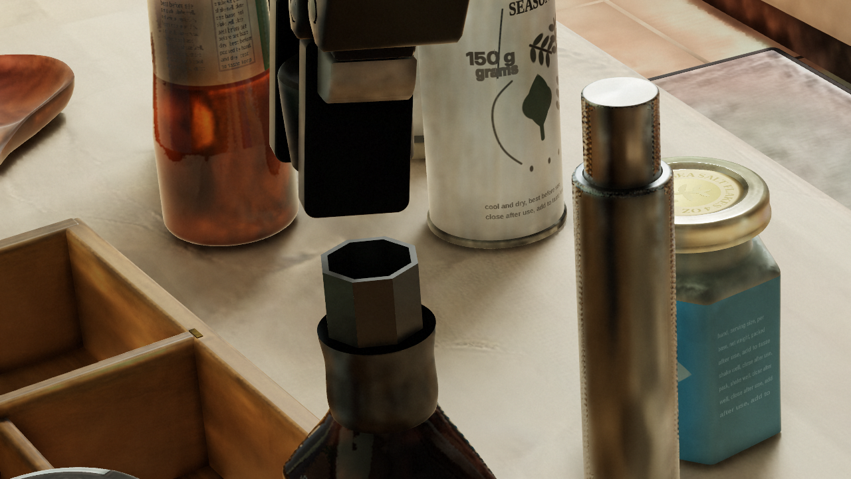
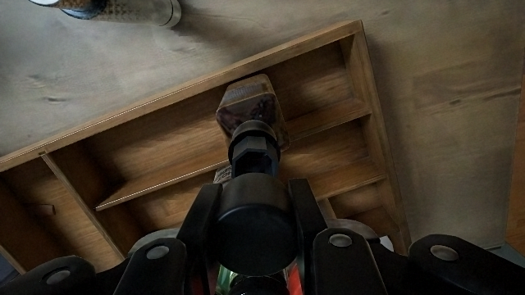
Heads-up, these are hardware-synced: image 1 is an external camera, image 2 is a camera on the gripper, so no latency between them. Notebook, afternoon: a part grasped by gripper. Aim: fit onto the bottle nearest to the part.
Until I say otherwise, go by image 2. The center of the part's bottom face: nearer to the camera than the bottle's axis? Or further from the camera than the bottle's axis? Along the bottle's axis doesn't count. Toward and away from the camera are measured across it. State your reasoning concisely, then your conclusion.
Image 2: leading end at (255, 204), bottle at (254, 170)
Image 1: leading end at (352, 155), bottle at (368, 259)
Let g be the gap along the axis, d the offset away from image 2's camera, and s the offset to the right in image 2
s ≈ -0.1 mm
In image 2 it looks 12.3 mm out along the axis: 0.45 g + 0.89 d = 12.3
In image 1 it looks 21.7 mm out along the axis: 0.89 g - 0.06 d - 0.45 s = 21.7
Solving: g = 24.4 mm, d = 1.5 mm
So: further

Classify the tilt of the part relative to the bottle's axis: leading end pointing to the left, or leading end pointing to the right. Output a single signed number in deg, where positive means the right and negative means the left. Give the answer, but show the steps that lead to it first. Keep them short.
Leading end at (255, 204)
20 mm back along its center line: (255, 242)
If it were straight, that would be at (256, 242)
The difference has a component of 1.4 px to the left
At about 3.41 px/mm, that's 1.4 / 3.41 = 0.4 mm
Its rear end leans asin(0.4 / 20) = 1° that way, so its leading end points to the right
So: 1

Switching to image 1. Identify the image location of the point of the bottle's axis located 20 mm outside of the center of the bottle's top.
(361, 173)

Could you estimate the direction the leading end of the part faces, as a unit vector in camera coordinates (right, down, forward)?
[0.07, 0.90, 0.43]

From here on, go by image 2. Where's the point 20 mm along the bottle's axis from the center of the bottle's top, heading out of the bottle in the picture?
(255, 194)

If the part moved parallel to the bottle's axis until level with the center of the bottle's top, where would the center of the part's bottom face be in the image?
(254, 173)

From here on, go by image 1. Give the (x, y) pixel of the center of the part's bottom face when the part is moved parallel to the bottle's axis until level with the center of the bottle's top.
(361, 259)

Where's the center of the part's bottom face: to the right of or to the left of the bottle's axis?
left
